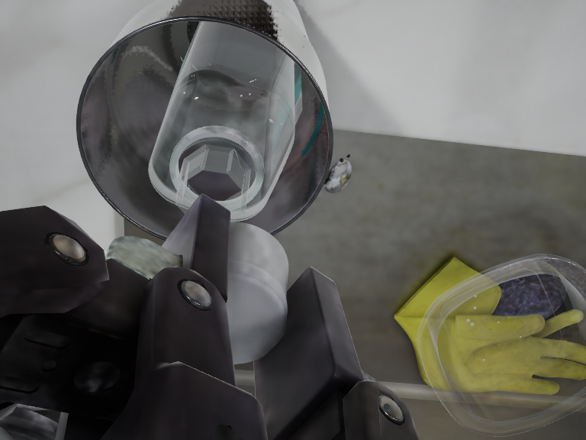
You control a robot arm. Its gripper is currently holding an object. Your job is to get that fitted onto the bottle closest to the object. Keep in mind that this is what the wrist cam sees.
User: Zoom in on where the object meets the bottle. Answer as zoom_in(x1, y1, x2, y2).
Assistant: zoom_in(80, 120, 340, 380)
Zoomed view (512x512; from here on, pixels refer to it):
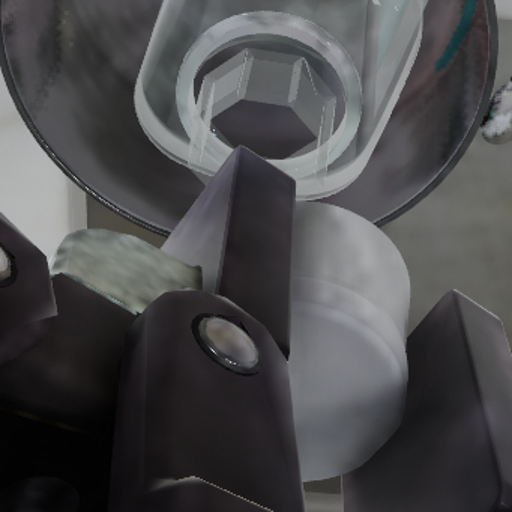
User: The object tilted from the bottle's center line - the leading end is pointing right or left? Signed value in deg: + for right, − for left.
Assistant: 1
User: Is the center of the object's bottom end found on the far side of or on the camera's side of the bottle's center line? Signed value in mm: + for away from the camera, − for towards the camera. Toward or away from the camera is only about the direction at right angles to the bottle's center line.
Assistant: 3.7
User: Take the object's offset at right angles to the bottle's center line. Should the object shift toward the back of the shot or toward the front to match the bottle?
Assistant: Toward the front
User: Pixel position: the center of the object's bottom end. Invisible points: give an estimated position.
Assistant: [306, 286]
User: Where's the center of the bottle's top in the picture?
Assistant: [259, 153]
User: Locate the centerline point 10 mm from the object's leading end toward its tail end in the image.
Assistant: [297, 343]
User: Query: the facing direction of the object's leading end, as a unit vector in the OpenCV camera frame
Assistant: [0.02, -0.54, 0.84]
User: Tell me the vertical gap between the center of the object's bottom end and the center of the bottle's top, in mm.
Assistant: 20.4 mm
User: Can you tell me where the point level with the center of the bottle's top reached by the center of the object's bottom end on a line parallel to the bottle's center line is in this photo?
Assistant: [318, 187]
